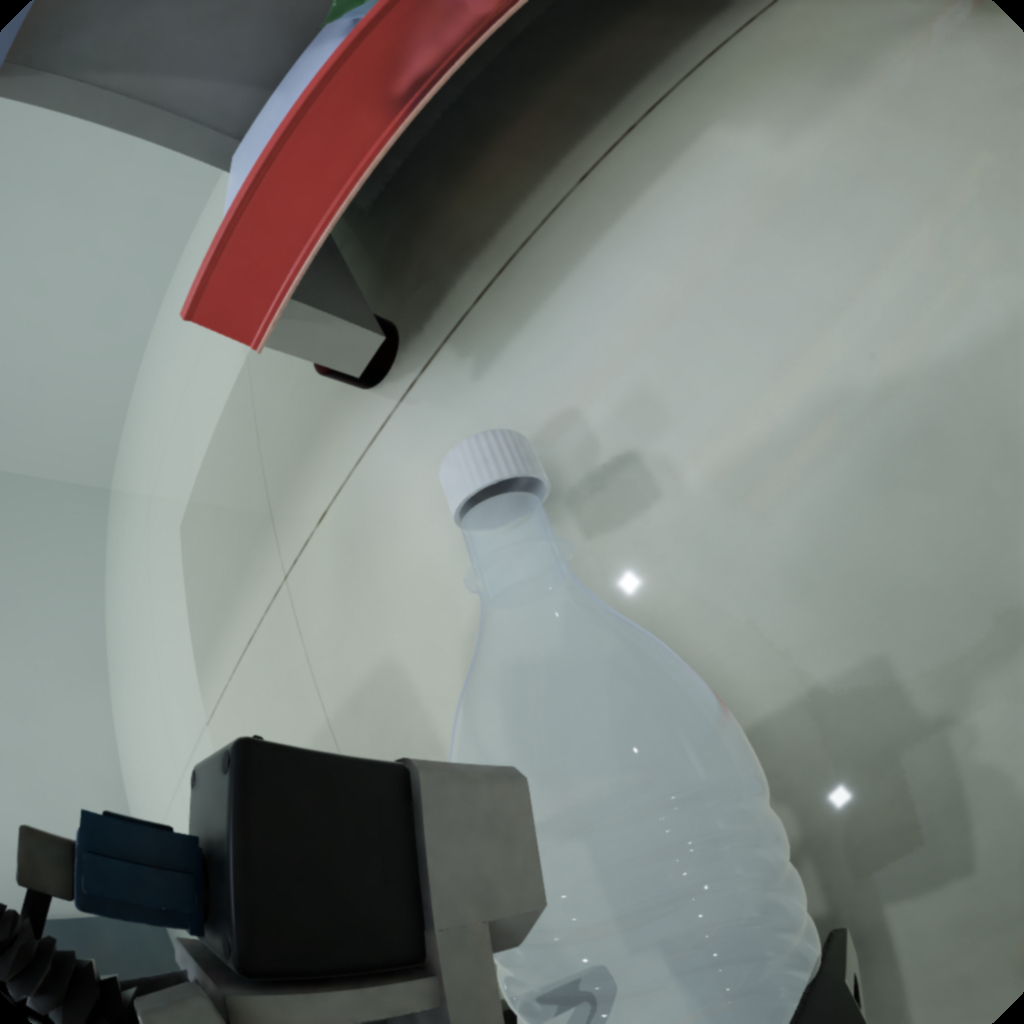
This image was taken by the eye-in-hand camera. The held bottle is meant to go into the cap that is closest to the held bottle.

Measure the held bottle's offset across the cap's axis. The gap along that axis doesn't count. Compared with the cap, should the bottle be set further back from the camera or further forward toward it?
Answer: Further forward

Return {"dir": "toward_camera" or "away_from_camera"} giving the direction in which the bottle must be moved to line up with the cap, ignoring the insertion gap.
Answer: {"dir": "toward_camera"}

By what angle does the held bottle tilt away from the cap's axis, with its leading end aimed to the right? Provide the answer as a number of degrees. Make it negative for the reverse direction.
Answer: 2

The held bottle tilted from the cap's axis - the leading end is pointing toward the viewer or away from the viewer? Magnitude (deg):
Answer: 3° away

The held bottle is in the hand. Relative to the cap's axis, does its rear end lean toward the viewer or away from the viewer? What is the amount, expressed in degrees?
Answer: 3° toward

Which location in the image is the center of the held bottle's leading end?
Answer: (501, 516)

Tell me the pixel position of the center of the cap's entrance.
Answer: (503, 504)

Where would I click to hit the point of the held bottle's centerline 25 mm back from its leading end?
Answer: (528, 592)

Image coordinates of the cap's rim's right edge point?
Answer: (546, 486)

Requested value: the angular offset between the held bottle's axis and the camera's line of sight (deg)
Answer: 62

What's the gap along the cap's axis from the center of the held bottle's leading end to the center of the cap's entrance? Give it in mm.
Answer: 1.9 mm

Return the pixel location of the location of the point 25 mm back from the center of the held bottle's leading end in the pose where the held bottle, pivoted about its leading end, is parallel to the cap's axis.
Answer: (532, 592)

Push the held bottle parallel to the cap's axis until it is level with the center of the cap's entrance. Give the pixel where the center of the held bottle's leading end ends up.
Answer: (499, 511)
